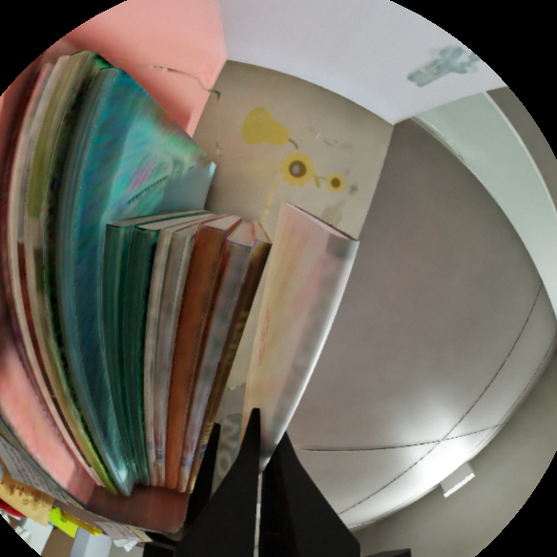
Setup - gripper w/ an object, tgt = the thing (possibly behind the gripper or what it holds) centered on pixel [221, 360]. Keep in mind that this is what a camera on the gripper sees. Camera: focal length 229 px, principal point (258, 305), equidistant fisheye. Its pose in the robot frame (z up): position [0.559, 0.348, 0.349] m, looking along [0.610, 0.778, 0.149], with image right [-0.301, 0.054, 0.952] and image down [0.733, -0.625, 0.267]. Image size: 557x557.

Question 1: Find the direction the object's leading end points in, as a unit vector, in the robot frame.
[0.15, 0.01, -0.99]
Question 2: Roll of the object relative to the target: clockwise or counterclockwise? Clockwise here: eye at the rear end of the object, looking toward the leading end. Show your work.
Across its leading end, its midline runs from (240, 435) to (290, 206)
Matched to the target, that would run from (240, 443) to (288, 206)
So it's rolled about 5° counterclockwise
Final answer: Counterclockwise
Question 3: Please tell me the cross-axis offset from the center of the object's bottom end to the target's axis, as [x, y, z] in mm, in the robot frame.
[23.8, 14.0, 0.0]
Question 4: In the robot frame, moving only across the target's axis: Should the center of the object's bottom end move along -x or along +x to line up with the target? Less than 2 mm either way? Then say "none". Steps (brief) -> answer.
Move toward the bottom of the picture ≈ 3.0 mm, along [0.60, -0.80, 0.00]
Move to the far side ≈ 27.4 mm, along [0.80, 0.60, 0.00]
x: 3.0 × 0.6 + 27.4 × 0.8 = 23.7 mm
Final answer: +x
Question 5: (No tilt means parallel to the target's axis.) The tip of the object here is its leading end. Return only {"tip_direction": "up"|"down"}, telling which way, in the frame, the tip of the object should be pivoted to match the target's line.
{"tip_direction": "up"}
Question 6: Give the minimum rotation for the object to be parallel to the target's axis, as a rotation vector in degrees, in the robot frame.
[-1, 9, 0]
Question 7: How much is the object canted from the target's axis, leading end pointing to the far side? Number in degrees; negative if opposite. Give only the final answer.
7
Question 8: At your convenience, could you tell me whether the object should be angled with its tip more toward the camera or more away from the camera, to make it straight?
Toward
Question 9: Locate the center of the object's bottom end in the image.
(257, 364)
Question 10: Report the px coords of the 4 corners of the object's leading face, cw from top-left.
(281, 200), (333, 235), (233, 507), (246, 382)
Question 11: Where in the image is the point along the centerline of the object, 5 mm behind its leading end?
(264, 365)
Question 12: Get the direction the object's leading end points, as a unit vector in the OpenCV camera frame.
[-0.99, -0.16, -0.05]
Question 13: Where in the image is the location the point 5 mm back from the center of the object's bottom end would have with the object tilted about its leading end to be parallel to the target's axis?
(263, 366)
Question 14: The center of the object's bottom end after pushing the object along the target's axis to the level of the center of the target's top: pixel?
(224, 356)
